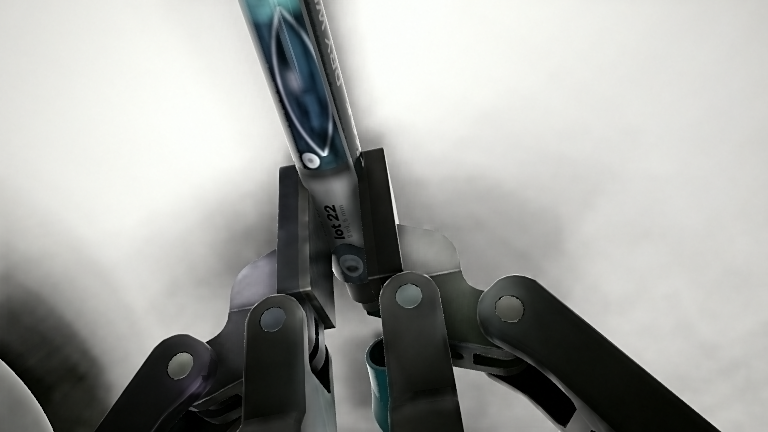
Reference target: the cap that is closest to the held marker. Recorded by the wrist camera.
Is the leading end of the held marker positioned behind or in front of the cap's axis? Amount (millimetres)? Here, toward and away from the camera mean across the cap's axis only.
2.3 mm behind
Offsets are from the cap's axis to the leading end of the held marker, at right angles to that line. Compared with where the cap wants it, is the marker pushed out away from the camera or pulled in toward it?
Pushed out
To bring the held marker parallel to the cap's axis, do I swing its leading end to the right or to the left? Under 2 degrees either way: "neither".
neither
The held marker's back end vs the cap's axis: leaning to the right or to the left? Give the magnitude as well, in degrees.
1 degree right
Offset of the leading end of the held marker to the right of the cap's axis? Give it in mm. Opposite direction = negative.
0.5
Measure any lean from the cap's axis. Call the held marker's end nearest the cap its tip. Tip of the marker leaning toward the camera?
No
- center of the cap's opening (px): (389, 351)
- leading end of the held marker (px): (379, 314)
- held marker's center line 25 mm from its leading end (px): (362, 260)
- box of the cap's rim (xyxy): [369, 336, 409, 367]
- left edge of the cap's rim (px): (369, 358)
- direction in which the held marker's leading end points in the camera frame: [0.18, 0.75, 0.64]
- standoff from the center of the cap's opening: 13.9 mm
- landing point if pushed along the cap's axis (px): (389, 346)
